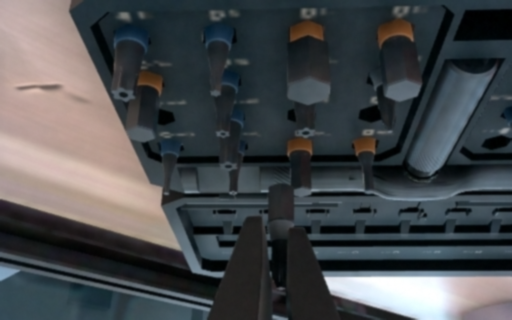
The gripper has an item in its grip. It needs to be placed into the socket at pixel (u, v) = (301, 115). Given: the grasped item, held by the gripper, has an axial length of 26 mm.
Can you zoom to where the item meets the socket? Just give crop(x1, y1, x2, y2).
crop(140, 50, 410, 320)
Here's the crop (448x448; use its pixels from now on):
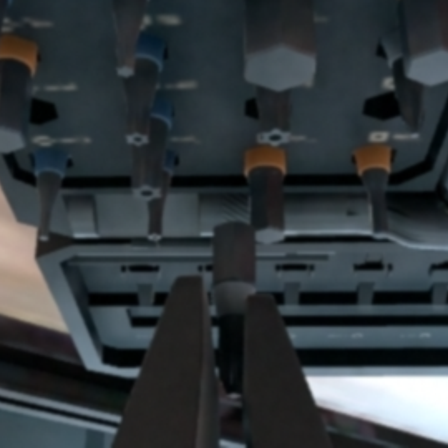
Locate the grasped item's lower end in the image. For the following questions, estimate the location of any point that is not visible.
[234, 229]
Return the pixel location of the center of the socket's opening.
[267, 108]
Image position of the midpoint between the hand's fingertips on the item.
[231, 296]
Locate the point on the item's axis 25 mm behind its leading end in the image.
[233, 391]
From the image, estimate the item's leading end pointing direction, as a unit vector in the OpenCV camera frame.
[0.02, -0.88, 0.48]
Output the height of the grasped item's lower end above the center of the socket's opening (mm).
16.0 mm
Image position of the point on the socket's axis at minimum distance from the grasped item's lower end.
[271, 201]
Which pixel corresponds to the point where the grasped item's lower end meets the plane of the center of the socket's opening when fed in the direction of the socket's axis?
[233, 139]
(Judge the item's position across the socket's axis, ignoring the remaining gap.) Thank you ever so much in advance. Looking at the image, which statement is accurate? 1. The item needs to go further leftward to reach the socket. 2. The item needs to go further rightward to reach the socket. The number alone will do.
2
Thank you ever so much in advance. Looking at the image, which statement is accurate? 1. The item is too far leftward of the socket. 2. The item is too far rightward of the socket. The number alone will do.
1
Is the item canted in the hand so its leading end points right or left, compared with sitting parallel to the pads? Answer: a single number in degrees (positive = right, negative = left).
1.2
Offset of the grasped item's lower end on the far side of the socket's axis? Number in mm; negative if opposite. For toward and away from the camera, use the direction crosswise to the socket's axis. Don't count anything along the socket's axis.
8.8
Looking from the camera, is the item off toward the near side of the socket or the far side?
Far side
